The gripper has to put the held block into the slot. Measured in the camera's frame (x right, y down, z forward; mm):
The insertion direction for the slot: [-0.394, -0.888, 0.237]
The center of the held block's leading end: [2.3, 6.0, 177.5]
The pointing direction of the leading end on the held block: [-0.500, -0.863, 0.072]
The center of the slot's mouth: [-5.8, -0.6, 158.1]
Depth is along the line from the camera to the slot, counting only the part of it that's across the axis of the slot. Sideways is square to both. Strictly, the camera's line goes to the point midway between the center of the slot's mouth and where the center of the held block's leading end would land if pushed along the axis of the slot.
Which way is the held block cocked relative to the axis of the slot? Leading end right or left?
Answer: left
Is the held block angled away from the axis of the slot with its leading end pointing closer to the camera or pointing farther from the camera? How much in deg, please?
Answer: closer, 9°
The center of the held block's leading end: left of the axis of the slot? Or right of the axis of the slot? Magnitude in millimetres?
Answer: right, 5.0 mm
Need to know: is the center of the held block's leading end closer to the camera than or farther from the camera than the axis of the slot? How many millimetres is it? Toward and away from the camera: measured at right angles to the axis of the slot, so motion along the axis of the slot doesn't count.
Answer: farther, 20.9 mm
